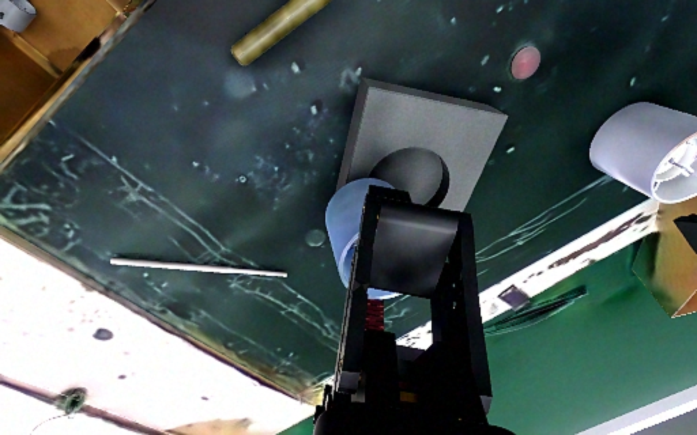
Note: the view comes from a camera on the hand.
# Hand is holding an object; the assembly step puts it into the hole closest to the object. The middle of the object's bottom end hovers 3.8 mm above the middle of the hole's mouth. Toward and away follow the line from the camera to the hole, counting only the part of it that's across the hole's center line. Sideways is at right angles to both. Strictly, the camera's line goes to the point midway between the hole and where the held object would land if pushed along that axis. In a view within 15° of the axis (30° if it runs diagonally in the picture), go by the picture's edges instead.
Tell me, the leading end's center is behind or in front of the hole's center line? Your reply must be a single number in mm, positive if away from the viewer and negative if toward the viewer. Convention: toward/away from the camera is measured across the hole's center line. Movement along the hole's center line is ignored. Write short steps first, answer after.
Leading end at (364, 214), hole at (407, 188)
Gap along the axis ≈ 3.8 mm
Pushed straight in, it lands at (363, 211)
Its miss has a component of 3.7 px away from the viewer
Scale that way ≈ 1.18 px/mm
Offset = 3.7 / 1.18 = 3.1 mm
Answer: 3.1

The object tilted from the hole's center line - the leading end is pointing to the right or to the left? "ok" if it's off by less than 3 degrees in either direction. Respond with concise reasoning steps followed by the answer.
Leading end at (364, 214)
10 mm back along its center line: (368, 221)
If it were straight, that would be at (366, 222)
The difference has a component of 1.4 px to the right
At about 1.47 px/mm, that's 1.4 / 1.47 = 1.0 mm
Its rear end leans asin(1.0 / 10) = 6° that way, so its leading end points to the left
Answer: Left

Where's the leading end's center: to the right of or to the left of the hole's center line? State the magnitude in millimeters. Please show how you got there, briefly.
Leading end at (364, 214), hole at (407, 188)
Gap along the axis ≈ 3.8 mm
Pushed straight in, it lands at (363, 211)
Its miss has a component of 49.6 px to the left
Scale that way ≈ 1.43 px/mm
Offset = 49.6 / 1.43 = 34.7 mm
Answer: 34.7 mm left
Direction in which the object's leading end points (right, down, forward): [-0.21, -0.49, 0.85]
